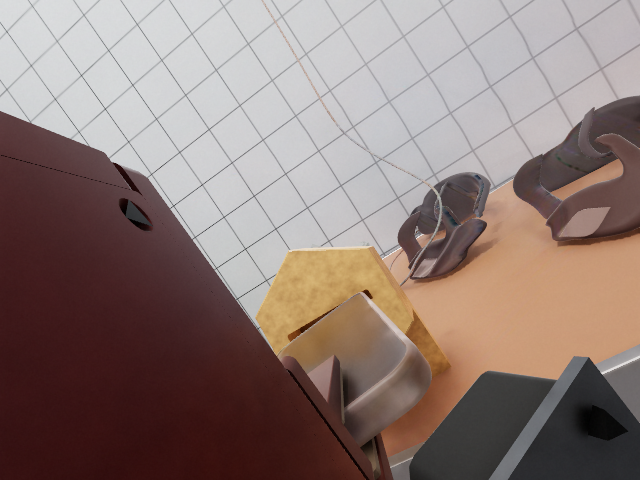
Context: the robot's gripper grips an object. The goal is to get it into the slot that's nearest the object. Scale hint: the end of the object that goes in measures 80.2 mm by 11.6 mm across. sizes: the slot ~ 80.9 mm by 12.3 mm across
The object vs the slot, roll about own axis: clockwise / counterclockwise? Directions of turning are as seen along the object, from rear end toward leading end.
counterclockwise
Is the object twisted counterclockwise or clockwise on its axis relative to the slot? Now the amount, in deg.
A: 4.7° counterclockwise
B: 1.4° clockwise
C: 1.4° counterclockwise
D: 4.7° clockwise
A
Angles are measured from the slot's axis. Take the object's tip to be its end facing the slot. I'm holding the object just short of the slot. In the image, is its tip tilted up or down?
Down
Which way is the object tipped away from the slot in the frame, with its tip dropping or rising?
dropping
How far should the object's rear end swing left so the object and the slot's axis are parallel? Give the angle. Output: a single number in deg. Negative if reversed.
13.0
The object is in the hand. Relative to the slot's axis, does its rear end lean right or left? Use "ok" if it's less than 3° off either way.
right
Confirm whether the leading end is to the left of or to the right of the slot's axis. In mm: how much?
left, 0.4 mm
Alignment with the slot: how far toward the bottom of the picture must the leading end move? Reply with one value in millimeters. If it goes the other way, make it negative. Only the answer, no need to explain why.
-0.3
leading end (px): (323, 325)
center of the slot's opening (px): (329, 319)
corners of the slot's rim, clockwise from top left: (286, 335), (367, 288), (375, 301), (294, 348)
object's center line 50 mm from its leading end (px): (323, 343)
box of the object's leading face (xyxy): [285, 294, 361, 357]
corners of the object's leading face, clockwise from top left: (285, 345), (353, 294), (361, 306), (293, 357)
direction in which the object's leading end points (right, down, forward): [0.02, 0.04, 1.00]
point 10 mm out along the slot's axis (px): (326, 322)
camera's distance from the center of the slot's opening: 28.3 cm
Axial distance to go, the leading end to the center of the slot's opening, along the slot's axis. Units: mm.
Hard to tell from this far: about 0 to 29 mm. A closer look would help.
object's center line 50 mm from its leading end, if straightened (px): (304, 346)
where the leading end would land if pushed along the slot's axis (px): (329, 319)
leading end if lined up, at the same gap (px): (324, 325)
